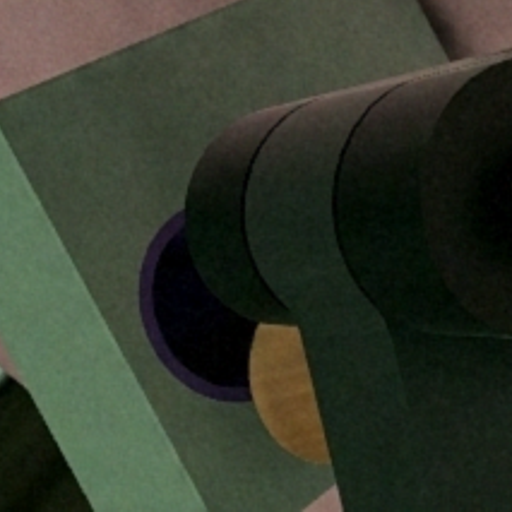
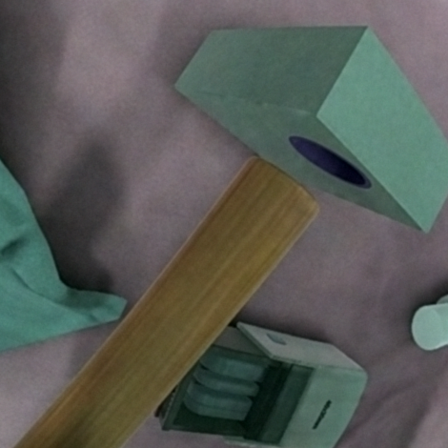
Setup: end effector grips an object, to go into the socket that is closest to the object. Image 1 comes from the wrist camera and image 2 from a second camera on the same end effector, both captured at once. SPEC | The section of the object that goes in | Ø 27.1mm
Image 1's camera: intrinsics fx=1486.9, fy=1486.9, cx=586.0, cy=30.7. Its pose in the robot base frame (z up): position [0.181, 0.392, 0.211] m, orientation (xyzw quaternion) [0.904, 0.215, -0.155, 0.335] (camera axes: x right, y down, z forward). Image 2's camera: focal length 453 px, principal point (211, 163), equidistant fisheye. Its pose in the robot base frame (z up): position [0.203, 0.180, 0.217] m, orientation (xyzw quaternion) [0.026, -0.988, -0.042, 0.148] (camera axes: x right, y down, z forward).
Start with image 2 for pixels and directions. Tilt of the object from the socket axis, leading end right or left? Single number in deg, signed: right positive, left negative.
6
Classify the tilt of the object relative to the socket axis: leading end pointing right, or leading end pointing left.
right
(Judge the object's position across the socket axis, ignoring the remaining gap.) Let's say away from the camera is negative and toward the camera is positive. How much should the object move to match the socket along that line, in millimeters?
-12.5 mm
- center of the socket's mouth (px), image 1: (233, 298)
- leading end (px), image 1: (315, 373)
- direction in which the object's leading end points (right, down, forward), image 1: [-0.75, 0.29, 0.60]
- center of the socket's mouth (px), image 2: (329, 163)
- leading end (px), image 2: (287, 180)
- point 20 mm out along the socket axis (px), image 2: (299, 213)
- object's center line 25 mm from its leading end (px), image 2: (237, 245)
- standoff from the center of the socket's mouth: 14.7 mm
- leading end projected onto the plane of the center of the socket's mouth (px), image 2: (311, 141)
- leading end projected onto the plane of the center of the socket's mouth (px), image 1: (263, 391)
